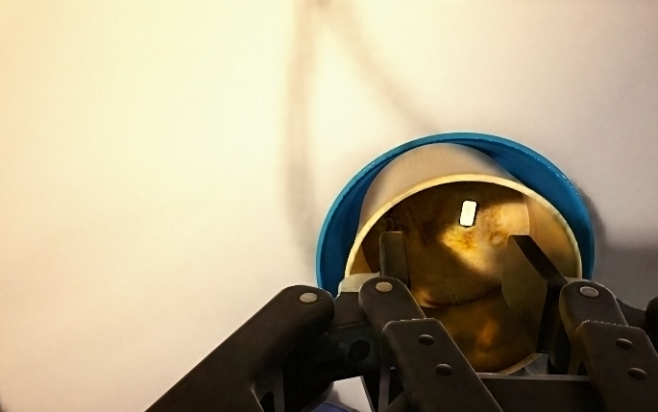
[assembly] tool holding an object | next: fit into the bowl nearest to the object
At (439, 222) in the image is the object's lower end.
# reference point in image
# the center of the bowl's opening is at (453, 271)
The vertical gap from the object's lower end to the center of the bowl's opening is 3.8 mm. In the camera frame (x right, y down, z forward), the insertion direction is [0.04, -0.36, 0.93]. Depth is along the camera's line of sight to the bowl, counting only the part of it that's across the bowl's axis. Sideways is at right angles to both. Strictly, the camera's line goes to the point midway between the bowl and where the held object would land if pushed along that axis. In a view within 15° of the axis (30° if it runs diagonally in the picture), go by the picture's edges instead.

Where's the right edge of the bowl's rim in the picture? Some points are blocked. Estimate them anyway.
(586, 228)
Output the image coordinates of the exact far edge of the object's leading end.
(462, 289)
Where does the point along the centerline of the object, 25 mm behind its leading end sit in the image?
(447, 249)
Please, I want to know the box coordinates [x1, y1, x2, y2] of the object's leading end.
[360, 143, 519, 293]
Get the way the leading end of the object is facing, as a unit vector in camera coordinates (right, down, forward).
[0.04, -0.39, 0.92]
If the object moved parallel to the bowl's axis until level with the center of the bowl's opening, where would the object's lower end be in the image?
(438, 219)
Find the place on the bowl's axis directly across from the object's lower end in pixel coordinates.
(454, 275)
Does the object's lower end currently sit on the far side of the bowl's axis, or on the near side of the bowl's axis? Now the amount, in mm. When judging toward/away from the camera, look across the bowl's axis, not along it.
near side, 24 mm
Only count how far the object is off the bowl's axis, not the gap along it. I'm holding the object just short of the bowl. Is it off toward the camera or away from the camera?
It's off toward the camera.
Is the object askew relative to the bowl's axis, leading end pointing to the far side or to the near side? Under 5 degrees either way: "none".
none
